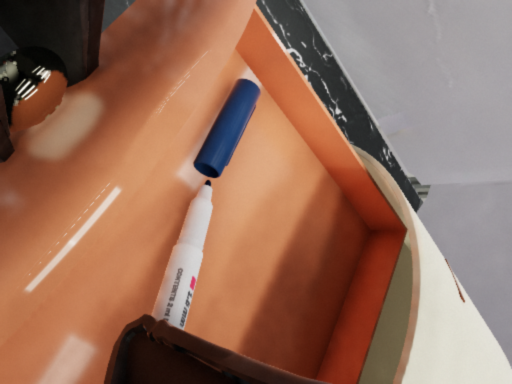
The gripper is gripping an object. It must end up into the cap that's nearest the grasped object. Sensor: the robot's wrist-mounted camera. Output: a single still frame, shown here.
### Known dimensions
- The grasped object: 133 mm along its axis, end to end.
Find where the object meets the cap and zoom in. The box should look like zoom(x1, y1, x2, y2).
zoom(140, 120, 260, 240)
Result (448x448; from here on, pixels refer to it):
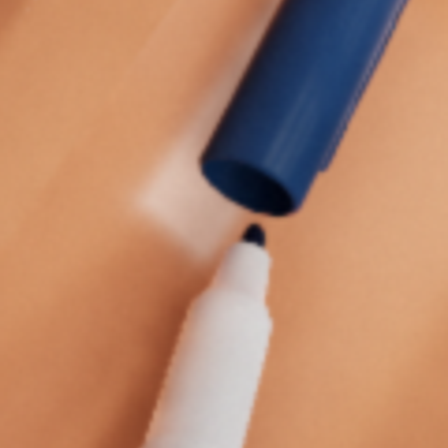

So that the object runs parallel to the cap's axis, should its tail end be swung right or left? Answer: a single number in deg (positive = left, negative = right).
+7

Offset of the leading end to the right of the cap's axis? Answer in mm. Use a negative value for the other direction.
+2.5

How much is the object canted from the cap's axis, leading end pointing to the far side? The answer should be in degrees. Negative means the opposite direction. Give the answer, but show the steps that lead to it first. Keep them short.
If it were straight, the object would be seen about 67° from end-on
It's seen about 47° from end-on
Its tail end leans 67 - 47 = 20° to the near side, so its leading end points to the far side
Final answer: +20

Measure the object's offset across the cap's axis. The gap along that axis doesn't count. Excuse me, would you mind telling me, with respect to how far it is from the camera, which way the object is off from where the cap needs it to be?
Too far from the camera

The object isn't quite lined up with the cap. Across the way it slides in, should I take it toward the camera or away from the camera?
toward

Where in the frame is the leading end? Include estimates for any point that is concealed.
(257, 225)

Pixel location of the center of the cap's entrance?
(248, 187)

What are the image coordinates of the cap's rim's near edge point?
(257, 168)

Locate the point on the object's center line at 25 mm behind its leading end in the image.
(199, 423)

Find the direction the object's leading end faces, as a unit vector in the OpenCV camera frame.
[0.13, -0.72, 0.68]

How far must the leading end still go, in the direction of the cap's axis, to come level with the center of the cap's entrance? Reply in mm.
2.6 mm

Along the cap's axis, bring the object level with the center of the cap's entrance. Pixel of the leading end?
(268, 204)
